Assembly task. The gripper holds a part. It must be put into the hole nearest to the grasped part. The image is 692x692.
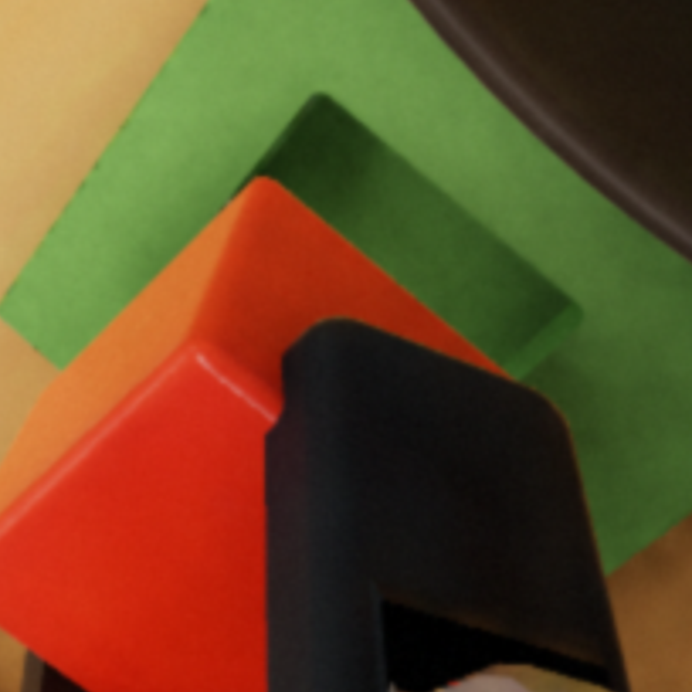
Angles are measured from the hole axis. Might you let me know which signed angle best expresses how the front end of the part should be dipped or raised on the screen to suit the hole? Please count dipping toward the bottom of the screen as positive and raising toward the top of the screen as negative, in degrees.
+10.5°
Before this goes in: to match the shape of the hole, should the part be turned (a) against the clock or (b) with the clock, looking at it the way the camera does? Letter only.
a
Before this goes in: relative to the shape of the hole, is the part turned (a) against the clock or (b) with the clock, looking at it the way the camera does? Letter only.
b
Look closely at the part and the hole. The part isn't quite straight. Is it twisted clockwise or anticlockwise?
clockwise
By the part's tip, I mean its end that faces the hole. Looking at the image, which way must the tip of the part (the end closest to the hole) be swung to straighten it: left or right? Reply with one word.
right
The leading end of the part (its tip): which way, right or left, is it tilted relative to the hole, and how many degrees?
Left, 7.8°
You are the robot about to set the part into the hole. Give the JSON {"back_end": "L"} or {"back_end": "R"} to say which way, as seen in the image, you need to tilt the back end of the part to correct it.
{"back_end": "L"}
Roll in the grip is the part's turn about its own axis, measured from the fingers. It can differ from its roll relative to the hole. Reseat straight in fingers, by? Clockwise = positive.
-4.8°
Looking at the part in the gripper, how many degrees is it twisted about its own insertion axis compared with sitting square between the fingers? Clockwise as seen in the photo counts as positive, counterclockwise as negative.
4.8°
